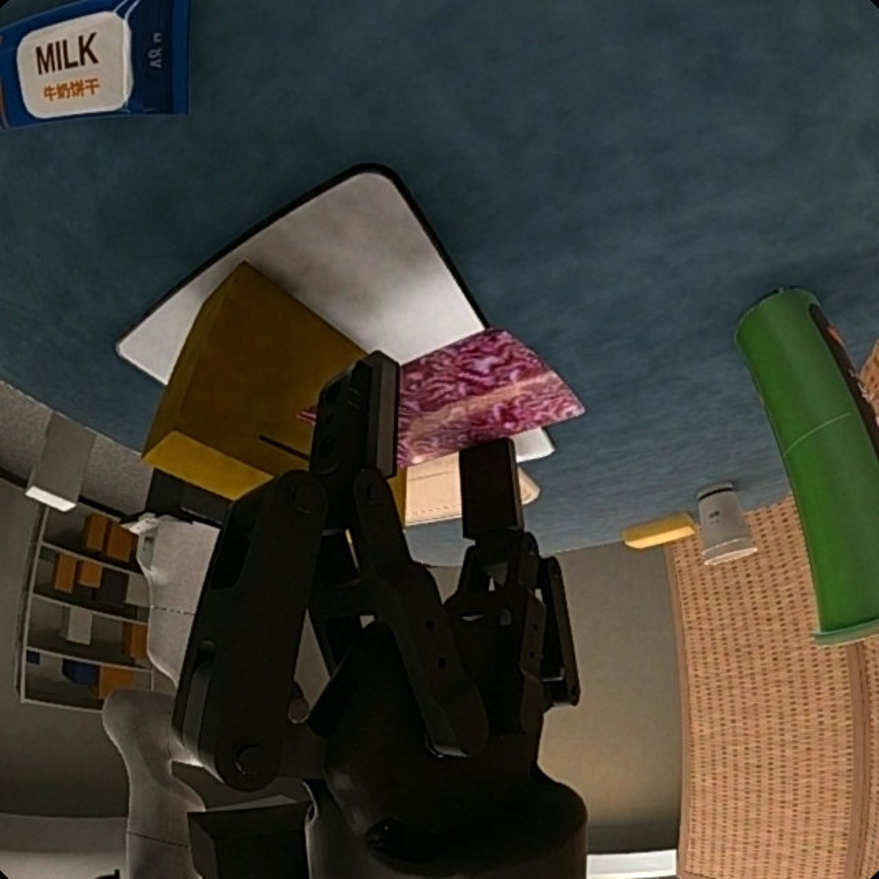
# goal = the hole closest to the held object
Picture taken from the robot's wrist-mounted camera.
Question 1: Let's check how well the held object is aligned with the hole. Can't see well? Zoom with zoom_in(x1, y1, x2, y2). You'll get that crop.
zoom_in(200, 230, 660, 690)
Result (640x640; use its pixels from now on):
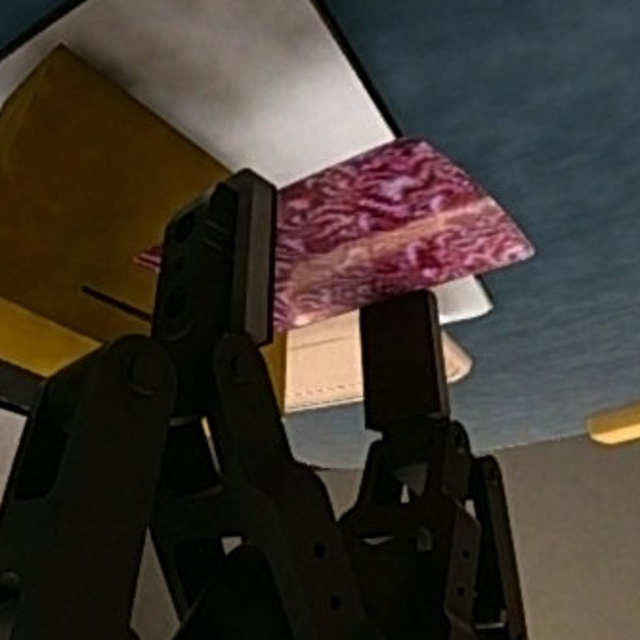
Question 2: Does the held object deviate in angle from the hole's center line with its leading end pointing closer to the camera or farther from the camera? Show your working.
Leading end at [209, 298]
50 mm back along its center line: [343, 248]
If it were straight, that would be at [353, 240]
The difference has a component of 10.2 px closer to the camera
At about 1.91 px/mm, that's 10.2 / 1.91 = 5.3 mm
Its back end leans asin(5.3 / 50) = 6° that way, so its leading end points farther from the camera
Answer: farther
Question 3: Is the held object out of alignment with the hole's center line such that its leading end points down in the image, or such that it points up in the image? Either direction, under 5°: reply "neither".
neither
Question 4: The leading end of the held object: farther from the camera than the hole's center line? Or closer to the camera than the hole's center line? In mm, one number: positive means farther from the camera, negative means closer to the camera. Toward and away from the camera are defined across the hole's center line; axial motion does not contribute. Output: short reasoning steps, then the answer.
Leading end at [209, 298], hole at [154, 320]
Gap along the axis ≈ 28.8 mm
Pushed straight in, it lands at [148, 323]
Its miss has a component of 6.5 px closer to the camera
Scale that way ≈ 2.26 px/mm
Offset = 6.5 / 2.26 = 2.9 mm
Answer: -2.9
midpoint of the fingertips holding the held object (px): [324, 260]
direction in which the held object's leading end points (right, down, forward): [-0.77, 0.24, 0.59]
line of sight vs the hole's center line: 43°
